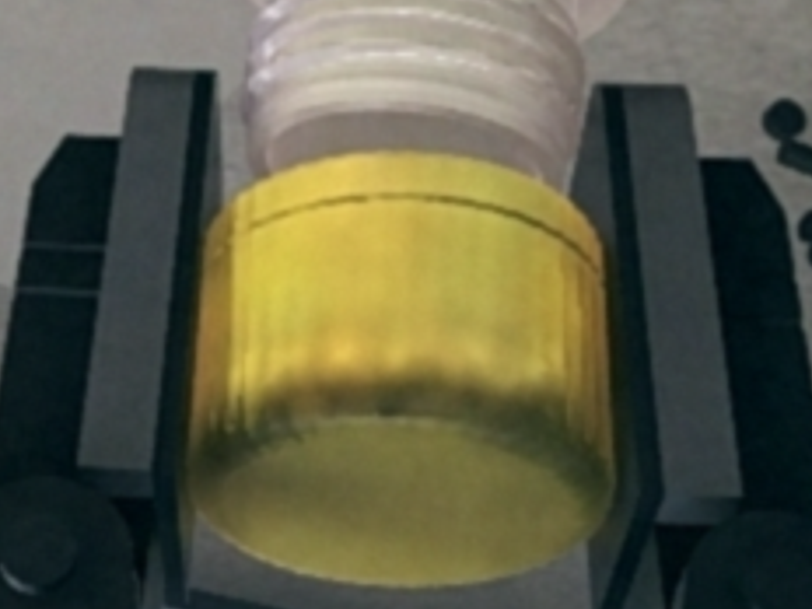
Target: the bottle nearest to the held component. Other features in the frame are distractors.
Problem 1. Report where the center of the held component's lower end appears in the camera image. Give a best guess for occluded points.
(399, 258)
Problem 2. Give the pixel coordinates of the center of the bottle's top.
(402, 174)
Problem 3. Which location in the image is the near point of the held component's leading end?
(409, 145)
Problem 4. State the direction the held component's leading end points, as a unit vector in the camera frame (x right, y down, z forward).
[0.07, -0.83, 0.55]
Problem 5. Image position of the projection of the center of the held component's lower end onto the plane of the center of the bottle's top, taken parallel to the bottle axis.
(408, 184)
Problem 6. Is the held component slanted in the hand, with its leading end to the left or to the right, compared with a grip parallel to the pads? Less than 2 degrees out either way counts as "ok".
ok
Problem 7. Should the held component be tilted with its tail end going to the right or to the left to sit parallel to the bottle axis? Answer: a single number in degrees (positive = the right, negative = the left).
-5
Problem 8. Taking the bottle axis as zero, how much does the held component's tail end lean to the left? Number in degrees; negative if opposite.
-5
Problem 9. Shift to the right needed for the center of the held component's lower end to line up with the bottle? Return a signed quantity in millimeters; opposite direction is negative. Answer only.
-1
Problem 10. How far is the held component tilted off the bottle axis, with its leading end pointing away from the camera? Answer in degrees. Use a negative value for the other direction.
9
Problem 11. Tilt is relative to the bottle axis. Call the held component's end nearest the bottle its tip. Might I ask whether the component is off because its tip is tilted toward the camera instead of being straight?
No
